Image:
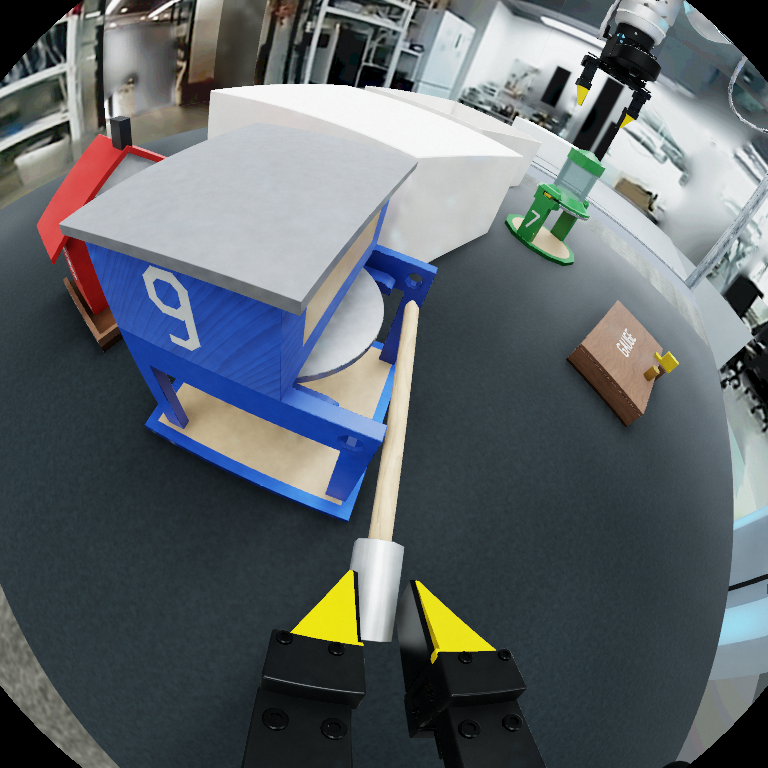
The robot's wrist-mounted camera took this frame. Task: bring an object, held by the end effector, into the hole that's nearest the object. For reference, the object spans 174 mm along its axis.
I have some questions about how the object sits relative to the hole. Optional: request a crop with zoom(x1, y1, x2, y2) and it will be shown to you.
zoom(350, 260, 450, 360)
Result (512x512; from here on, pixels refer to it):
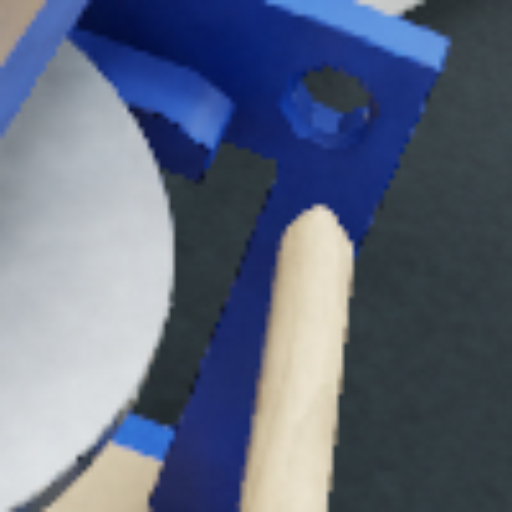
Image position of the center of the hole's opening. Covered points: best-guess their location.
(329, 106)
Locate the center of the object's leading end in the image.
(319, 217)
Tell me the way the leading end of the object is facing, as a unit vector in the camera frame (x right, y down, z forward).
[0.14, -0.77, 0.62]
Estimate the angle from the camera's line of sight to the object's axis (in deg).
37.1°
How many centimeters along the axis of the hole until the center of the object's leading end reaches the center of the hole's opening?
1.90 cm
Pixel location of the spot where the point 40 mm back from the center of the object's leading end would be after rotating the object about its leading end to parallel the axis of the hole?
(234, 450)
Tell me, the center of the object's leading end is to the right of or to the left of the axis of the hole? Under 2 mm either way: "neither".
Right
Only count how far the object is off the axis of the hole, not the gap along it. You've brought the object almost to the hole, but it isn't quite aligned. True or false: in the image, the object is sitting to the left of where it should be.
False
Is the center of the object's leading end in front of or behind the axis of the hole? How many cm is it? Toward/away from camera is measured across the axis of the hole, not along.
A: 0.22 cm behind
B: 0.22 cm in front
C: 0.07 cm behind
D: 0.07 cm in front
A
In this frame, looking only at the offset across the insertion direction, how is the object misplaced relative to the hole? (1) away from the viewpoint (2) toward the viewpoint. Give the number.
1
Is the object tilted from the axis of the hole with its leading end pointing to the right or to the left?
Left
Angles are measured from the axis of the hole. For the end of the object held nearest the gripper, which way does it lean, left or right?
right
